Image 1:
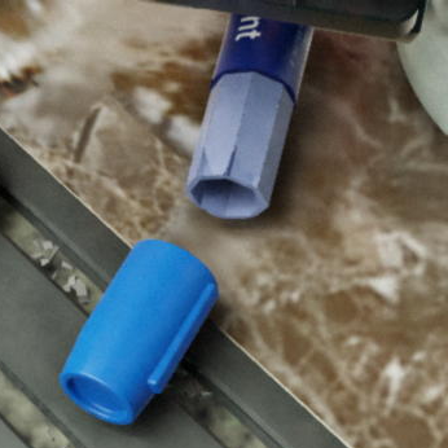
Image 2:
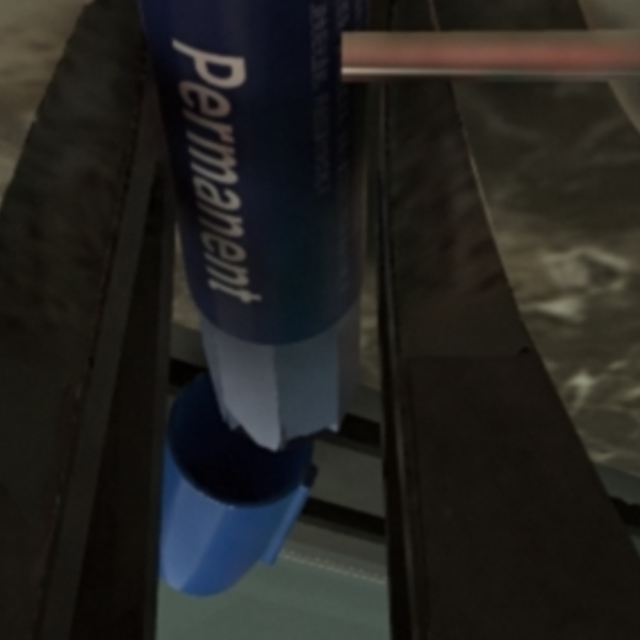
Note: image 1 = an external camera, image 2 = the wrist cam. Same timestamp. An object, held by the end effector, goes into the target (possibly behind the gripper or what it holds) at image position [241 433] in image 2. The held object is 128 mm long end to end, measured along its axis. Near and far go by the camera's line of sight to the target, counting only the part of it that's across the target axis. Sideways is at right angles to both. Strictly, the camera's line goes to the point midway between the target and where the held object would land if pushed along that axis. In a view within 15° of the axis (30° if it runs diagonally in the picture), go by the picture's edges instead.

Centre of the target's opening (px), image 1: (175, 270)
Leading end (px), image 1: (226, 198)
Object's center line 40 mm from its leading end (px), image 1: (264, 52)
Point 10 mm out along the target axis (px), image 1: (197, 236)
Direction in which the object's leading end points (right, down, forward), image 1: [-0.28, 0.87, -0.41]
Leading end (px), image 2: (285, 380)
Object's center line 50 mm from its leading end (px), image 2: (267, 140)
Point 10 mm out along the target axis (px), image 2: (255, 397)
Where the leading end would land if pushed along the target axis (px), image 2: (254, 454)
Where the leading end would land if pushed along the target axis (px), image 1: (183, 267)

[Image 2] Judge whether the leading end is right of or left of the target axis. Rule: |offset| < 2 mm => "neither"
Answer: Right

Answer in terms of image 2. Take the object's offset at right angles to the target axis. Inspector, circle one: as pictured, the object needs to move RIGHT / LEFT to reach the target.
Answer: Left

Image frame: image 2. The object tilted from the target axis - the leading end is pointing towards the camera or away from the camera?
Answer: Away

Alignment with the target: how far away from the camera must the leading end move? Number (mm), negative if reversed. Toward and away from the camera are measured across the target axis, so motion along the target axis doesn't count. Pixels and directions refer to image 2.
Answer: 2.1

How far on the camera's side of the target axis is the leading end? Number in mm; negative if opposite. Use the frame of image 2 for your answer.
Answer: 2.1

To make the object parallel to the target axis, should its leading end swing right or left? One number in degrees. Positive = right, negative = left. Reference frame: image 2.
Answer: -12

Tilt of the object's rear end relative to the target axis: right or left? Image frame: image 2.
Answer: Left

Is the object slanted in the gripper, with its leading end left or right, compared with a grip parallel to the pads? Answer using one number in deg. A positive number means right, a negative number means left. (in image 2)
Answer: 0
